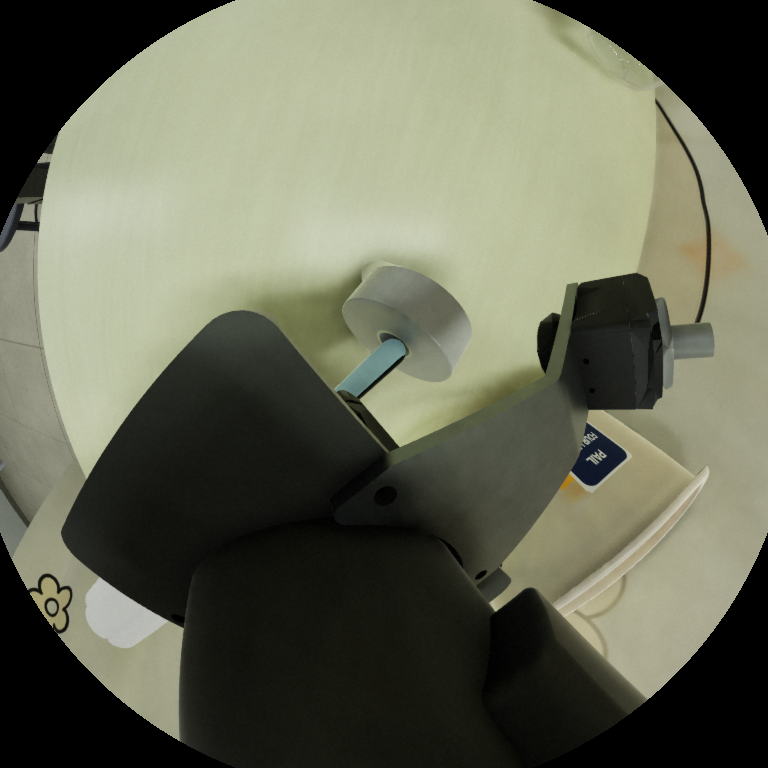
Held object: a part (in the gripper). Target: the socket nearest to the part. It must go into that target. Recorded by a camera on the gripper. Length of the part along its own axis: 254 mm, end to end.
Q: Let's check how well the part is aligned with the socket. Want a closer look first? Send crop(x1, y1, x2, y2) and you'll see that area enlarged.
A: crop(340, 290, 460, 410)
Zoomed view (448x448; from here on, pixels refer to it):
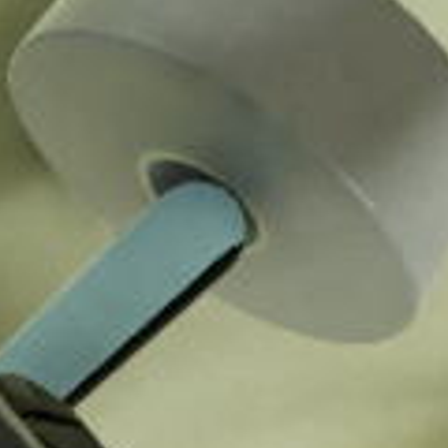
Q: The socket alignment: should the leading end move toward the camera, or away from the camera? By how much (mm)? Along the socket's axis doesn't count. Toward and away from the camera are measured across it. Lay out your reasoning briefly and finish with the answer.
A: Leading end at [229, 201], socket at [202, 204]
Gap along the axis ≈ 1.1 mm
Pushed straight in, it lands at [233, 195]
Its miss has a component of 25.7 px toward the camera
Scale that way ≈ 2.75 px/mm
Offset = 25.7 / 2.75 = 9.3 mm
Answer: 9.3 mm away
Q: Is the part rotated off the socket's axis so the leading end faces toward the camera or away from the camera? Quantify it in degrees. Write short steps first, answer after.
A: If it were straight, the part would be seen about 67° from end-on
It's seen about 66° from end-on
Its tail end leans 67 - 66 = 1° toward the camera, so its leading end points away from the camera
Answer: 1° away
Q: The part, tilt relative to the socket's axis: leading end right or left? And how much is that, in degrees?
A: 13° right
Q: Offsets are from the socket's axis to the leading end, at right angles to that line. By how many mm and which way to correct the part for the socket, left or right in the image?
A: 2.9 mm left
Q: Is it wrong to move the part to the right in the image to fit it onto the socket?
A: Yes
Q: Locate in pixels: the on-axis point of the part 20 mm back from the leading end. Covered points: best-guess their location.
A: [121, 295]
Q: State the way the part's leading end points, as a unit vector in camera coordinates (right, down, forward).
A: [0.71, -0.65, 0.27]
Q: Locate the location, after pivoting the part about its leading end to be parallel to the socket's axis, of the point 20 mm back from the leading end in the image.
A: [148, 320]
